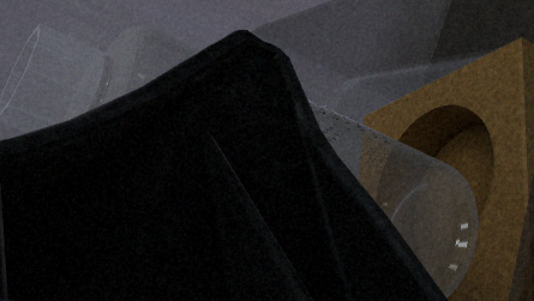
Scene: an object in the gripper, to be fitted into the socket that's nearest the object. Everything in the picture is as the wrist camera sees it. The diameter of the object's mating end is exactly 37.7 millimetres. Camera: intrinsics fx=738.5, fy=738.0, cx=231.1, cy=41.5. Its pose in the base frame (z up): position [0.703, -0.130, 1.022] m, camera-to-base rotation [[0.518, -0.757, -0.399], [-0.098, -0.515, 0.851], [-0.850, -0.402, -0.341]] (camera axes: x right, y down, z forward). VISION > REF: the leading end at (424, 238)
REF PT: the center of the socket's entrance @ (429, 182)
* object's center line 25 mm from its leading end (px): (344, 205)
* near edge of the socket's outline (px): (486, 203)
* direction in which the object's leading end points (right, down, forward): [0.84, 0.40, 0.35]
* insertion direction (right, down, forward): [0.85, 0.40, 0.34]
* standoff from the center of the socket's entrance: 1.9 mm
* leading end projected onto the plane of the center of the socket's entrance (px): (430, 240)

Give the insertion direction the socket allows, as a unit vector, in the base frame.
[0.00, 0.00, -1.00]

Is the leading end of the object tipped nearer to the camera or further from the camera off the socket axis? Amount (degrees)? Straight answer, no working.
0.8° further

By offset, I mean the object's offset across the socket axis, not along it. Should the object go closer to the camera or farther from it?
Farther

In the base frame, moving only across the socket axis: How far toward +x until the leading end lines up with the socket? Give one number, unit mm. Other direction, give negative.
6.9

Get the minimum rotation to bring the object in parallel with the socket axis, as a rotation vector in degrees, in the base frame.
[-1, -1, 0]
